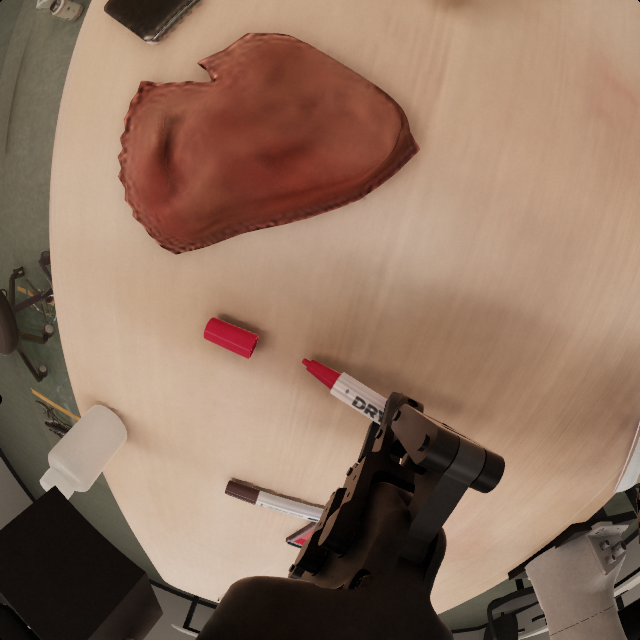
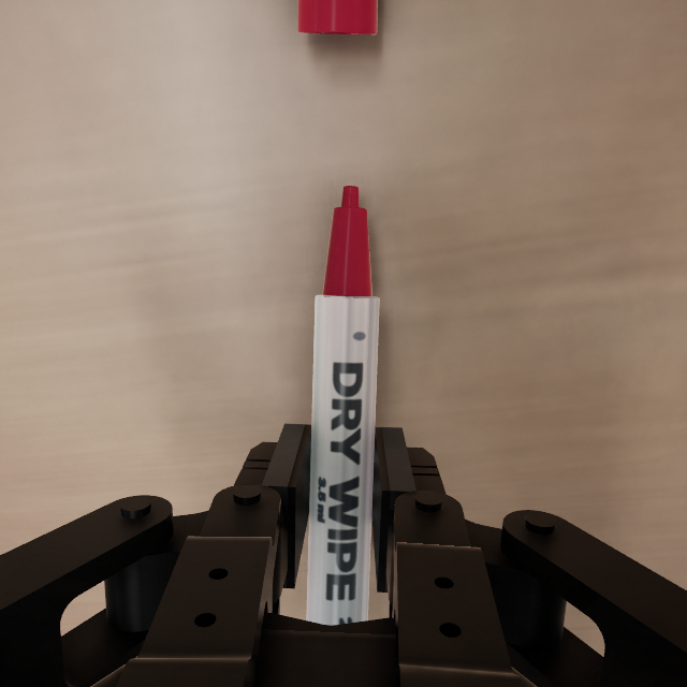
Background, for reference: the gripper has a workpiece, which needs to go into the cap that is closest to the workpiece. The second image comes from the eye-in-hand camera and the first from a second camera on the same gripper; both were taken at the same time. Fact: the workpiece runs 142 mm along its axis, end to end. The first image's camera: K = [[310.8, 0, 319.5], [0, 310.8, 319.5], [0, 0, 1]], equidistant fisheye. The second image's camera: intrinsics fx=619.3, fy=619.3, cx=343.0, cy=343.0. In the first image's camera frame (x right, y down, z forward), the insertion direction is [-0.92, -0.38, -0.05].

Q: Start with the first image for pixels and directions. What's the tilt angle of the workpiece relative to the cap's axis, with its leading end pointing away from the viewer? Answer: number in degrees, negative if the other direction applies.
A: 17
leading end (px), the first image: [303, 360]
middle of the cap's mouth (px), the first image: [253, 347]
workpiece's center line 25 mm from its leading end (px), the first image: [336, 381]
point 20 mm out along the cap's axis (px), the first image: [283, 359]
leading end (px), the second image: [350, 186]
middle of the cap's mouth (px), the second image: [337, 33]
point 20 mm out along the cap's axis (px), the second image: [335, 133]
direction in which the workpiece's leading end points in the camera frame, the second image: [0.03, -1.00, -0.09]
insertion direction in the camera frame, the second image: [0.02, -0.90, -0.44]
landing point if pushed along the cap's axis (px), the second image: [354, 34]
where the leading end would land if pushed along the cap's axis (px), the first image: [256, 341]
